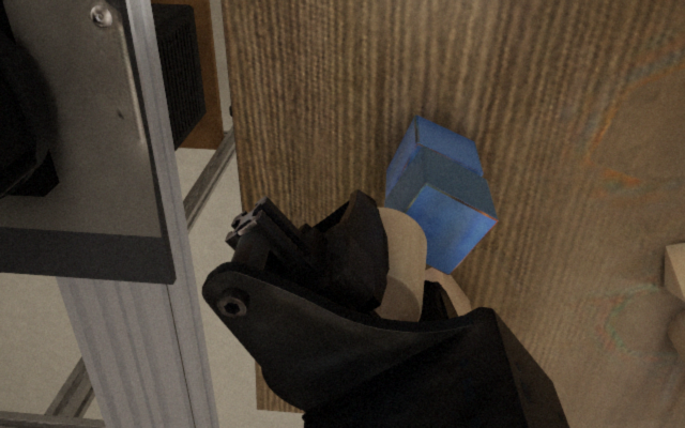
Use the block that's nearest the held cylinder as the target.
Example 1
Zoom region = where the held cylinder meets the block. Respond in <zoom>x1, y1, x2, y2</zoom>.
<zoom>170, 10, 540, 380</zoom>
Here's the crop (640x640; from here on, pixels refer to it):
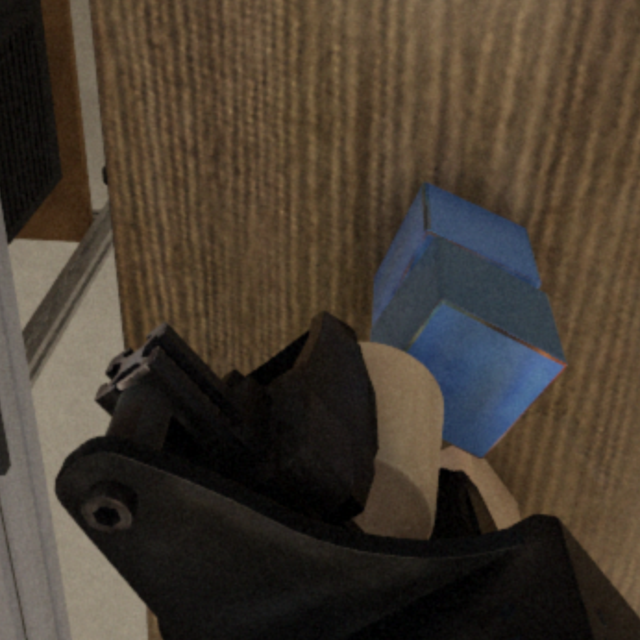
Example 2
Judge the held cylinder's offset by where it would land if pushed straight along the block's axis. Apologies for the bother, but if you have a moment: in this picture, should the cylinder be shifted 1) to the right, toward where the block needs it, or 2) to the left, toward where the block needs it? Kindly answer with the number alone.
1
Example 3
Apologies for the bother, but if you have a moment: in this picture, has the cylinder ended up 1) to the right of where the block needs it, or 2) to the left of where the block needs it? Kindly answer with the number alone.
2
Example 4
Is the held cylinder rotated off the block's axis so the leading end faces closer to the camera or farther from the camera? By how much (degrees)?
4° closer
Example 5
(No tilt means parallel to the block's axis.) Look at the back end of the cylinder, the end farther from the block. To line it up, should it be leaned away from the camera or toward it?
Toward it
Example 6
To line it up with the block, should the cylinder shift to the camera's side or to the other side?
the other side
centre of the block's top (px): [464, 384]
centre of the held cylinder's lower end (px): [366, 403]
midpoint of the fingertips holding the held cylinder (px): [355, 434]
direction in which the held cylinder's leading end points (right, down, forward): [0.17, -0.58, 0.79]
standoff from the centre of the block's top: 12.8 mm
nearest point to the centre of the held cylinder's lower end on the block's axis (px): [468, 421]
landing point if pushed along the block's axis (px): [368, 366]
